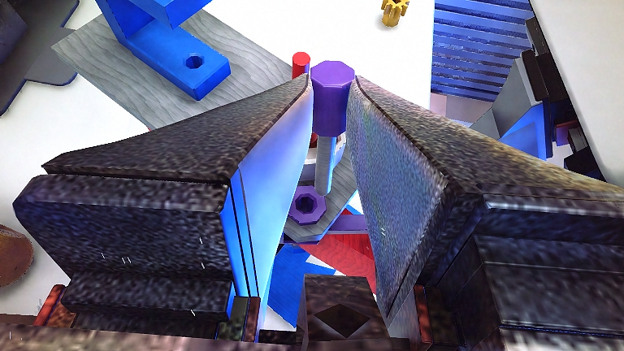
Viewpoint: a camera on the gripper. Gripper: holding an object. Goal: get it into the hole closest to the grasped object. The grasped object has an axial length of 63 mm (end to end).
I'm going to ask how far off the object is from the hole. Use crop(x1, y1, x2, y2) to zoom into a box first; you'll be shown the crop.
crop(280, 130, 380, 230)
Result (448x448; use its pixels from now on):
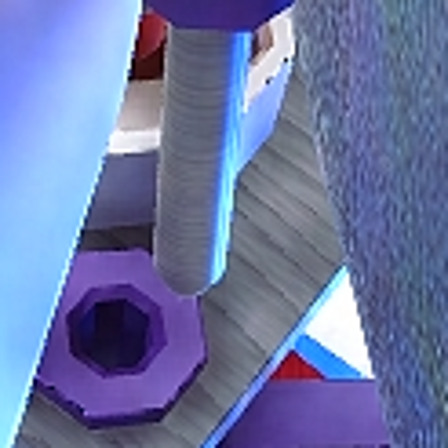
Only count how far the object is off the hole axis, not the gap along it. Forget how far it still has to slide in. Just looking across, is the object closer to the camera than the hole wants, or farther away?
farther away
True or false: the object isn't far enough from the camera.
False
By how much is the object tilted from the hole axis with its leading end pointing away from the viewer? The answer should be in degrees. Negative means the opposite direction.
-13
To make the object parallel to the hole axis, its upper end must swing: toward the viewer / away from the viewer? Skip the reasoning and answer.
toward
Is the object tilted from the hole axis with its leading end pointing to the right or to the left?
right
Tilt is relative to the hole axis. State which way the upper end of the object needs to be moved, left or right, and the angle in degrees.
Right, 4 degrees
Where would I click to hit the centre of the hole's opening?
[116, 330]
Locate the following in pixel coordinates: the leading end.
[186, 282]
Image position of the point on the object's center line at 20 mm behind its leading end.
[198, 151]
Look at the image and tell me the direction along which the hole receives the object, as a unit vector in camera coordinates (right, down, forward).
[-0.06, 0.42, 0.91]
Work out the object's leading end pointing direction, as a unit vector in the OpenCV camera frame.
[-0.03, 0.62, 0.78]
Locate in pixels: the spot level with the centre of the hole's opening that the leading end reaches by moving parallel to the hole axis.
[181, 307]
